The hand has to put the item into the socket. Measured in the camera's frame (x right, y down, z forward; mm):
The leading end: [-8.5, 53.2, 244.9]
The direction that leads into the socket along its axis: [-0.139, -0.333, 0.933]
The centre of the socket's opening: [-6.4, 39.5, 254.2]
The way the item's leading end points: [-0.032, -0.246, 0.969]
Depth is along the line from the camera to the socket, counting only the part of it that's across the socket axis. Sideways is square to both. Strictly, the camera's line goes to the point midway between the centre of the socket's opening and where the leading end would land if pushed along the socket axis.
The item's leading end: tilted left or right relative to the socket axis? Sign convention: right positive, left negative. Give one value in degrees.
5
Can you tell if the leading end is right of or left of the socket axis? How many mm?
left, 5.6 mm
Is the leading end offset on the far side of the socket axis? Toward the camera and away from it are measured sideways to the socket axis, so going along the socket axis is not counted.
yes
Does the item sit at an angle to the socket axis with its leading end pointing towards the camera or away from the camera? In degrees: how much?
away, 6°
